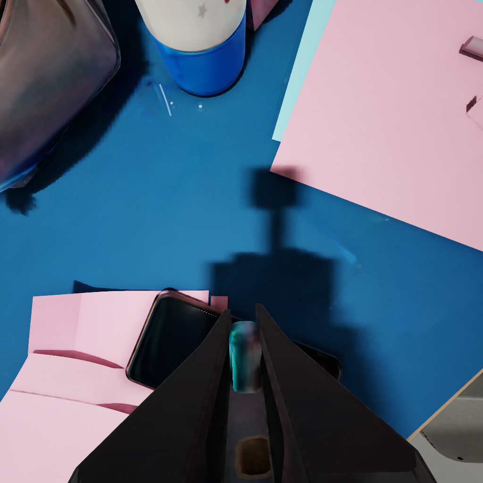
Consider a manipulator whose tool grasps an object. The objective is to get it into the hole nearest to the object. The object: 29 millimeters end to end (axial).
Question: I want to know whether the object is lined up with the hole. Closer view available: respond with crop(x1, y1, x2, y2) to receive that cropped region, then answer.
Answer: crop(130, 203, 410, 483)
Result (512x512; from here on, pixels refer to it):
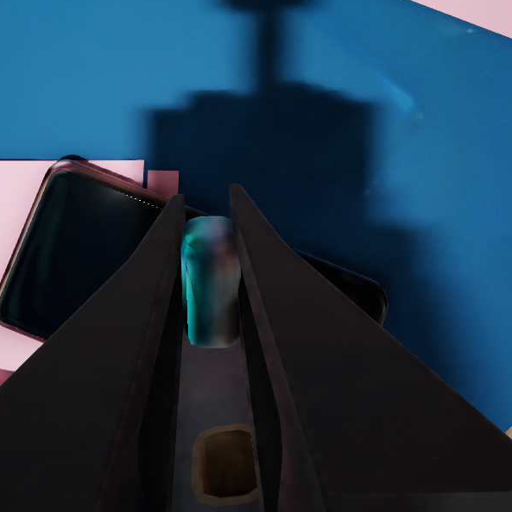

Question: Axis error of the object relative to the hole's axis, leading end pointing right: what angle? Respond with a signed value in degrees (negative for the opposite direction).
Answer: -5

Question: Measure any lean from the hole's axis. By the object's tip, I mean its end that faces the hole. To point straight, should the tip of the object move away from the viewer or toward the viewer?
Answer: toward
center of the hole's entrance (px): (228,460)
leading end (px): (213,331)
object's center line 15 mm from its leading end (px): (211,275)
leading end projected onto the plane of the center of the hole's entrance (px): (229,461)
